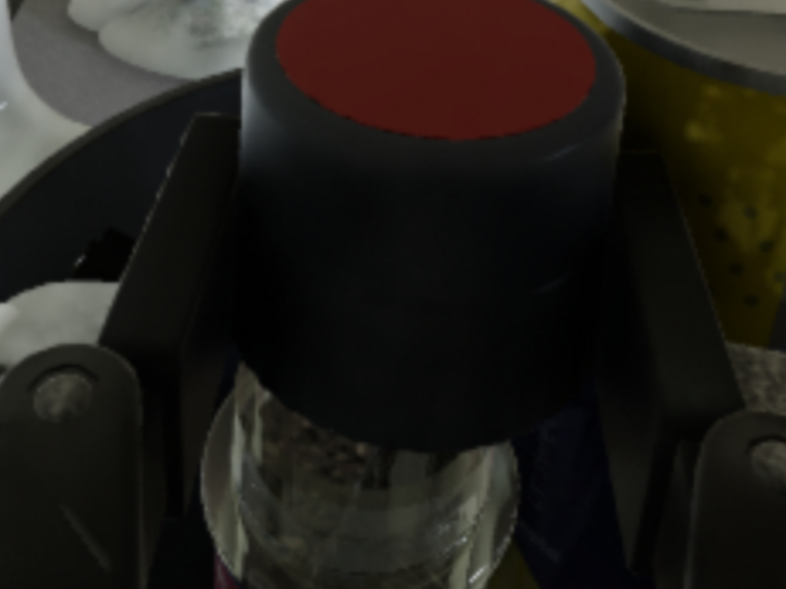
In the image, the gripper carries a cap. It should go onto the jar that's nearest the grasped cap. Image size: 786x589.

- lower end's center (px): (412, 295)
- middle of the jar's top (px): (368, 386)
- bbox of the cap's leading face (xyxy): [225, 180, 599, 454]
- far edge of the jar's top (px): (379, 288)
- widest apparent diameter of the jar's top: 267 px
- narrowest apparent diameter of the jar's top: 219 px
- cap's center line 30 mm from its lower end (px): (432, 77)
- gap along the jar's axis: 15.3 mm
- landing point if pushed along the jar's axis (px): (402, 390)
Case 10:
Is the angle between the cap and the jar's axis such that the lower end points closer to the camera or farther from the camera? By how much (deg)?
closer, 1°
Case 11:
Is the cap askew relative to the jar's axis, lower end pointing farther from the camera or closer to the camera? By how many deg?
closer, 1°
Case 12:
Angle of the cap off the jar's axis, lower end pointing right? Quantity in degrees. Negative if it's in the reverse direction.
1
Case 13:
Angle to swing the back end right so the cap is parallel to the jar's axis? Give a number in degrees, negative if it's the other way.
1
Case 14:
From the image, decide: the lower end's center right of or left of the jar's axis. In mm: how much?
right, 4.3 mm
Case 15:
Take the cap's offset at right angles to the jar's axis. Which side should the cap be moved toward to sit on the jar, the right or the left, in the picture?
left
